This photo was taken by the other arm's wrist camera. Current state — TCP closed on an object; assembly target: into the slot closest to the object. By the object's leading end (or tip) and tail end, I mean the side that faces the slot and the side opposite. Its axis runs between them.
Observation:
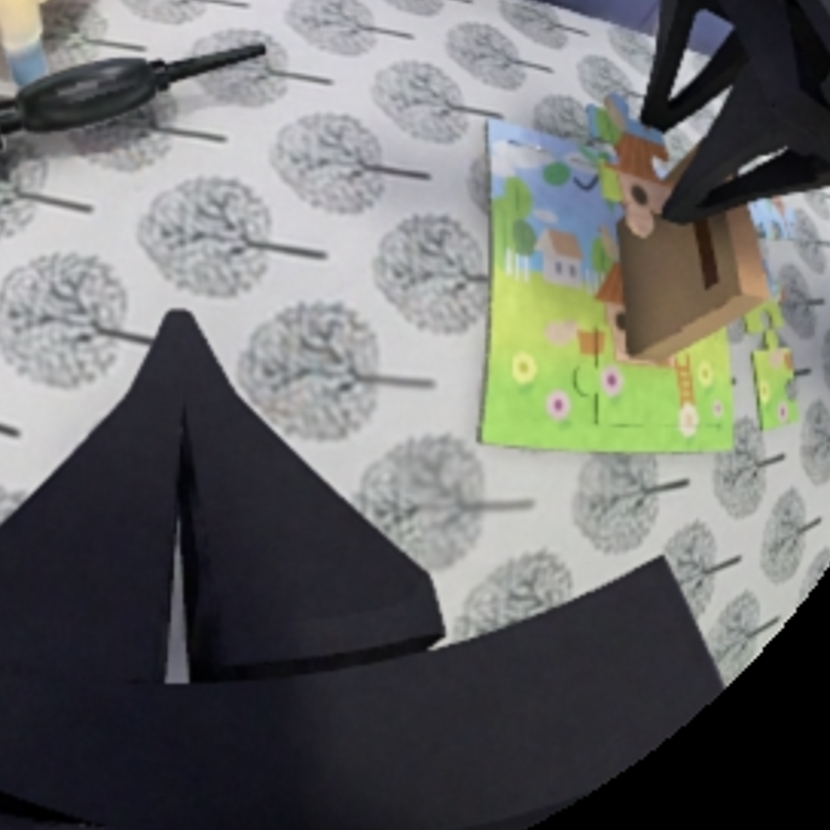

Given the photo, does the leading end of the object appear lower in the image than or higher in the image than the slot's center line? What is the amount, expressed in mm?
higher, 16.6 mm

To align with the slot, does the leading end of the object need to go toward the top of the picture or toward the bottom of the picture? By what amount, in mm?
down, 16.6 mm

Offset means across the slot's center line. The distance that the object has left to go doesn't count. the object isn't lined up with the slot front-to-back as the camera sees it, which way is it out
back, away from the camera

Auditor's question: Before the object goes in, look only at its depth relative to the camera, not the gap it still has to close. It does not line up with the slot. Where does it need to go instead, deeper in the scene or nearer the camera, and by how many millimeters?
Nearer the camera, 17.6 mm
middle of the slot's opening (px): [701, 229]
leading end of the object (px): [671, 172]
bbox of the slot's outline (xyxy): [683, 172, 719, 291]
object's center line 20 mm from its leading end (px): [637, 160]
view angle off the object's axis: 49°
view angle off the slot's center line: 45°
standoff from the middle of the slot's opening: 10.4 mm
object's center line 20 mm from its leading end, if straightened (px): [637, 161]
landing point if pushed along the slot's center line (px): [687, 178]
